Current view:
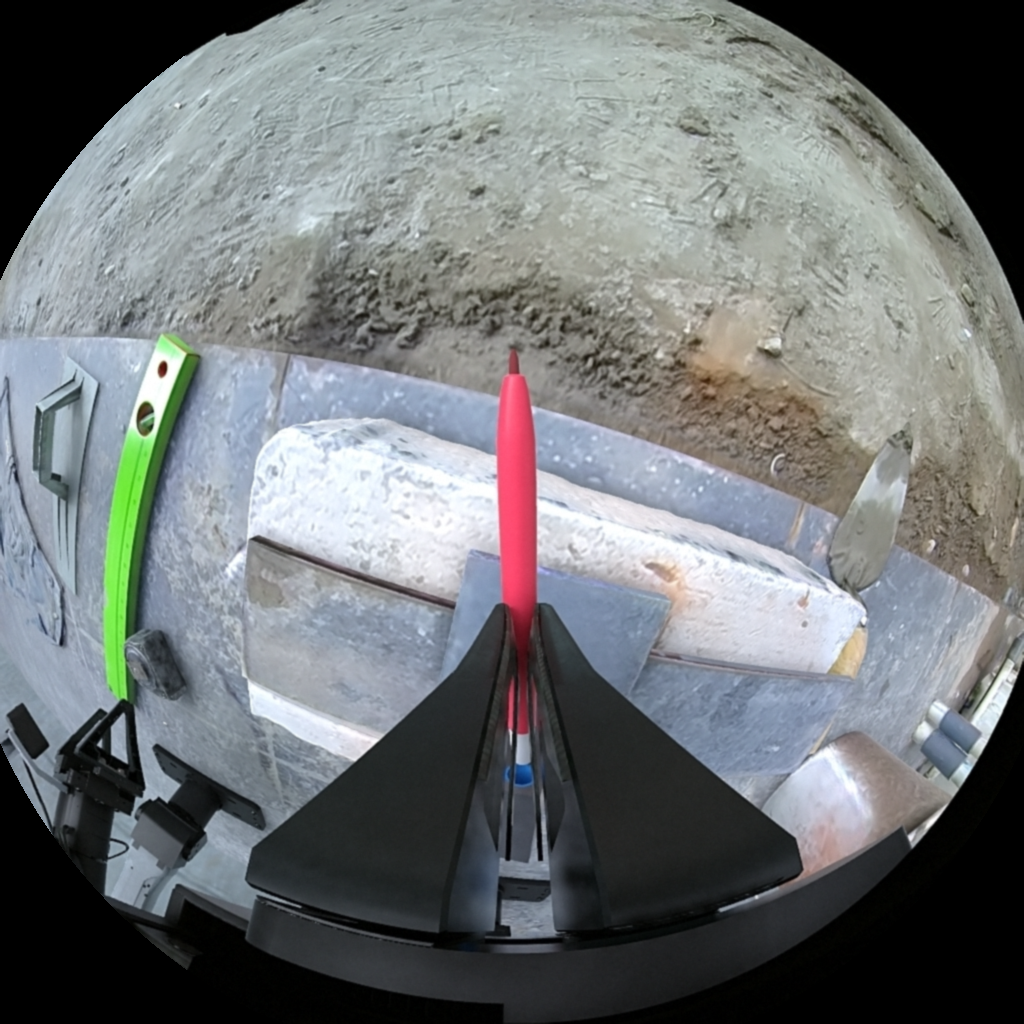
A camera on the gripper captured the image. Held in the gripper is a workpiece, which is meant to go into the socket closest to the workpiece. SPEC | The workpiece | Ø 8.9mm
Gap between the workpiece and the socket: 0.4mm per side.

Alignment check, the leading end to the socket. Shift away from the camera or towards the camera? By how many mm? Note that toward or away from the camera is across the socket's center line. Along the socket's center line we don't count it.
5.8 mm towards
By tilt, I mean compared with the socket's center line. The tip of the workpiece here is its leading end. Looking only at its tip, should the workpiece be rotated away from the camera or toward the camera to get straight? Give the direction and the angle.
Toward the camera, 8°
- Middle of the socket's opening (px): [521, 774]
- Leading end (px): [522, 757]
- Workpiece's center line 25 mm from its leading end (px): [521, 715]
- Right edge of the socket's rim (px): [534, 775]
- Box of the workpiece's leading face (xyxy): [511, 749, 533, 766]
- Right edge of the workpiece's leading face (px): [533, 758]
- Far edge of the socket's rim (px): [522, 764]
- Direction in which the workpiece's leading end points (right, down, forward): [0.03, 0.94, 0.33]
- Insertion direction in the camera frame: [-0.05, 0.98, 0.20]
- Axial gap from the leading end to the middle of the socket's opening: 3.2 mm
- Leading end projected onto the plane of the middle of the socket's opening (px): [522, 763]
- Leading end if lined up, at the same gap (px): [521, 769]
